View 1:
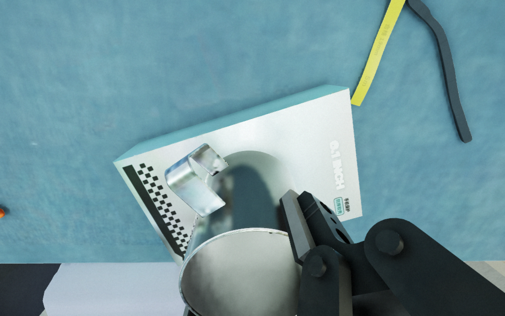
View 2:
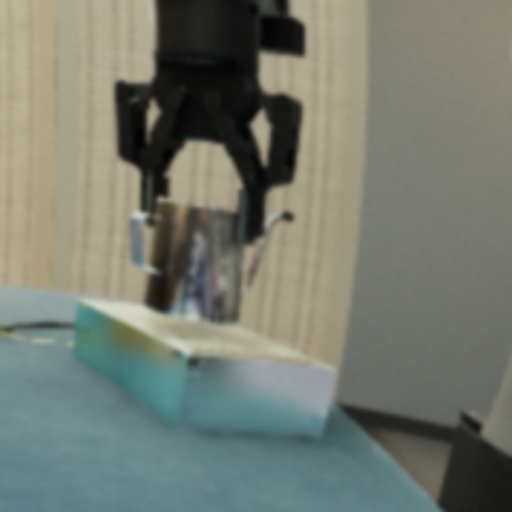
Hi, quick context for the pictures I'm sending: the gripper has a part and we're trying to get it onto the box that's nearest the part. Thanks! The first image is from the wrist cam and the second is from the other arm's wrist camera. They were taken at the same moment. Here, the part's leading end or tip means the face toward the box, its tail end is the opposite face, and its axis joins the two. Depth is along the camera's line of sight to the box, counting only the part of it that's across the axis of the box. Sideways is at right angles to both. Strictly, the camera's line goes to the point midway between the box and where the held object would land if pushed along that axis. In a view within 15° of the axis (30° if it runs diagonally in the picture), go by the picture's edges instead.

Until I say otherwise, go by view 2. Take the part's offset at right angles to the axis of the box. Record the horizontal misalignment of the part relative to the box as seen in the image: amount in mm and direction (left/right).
6 mm left
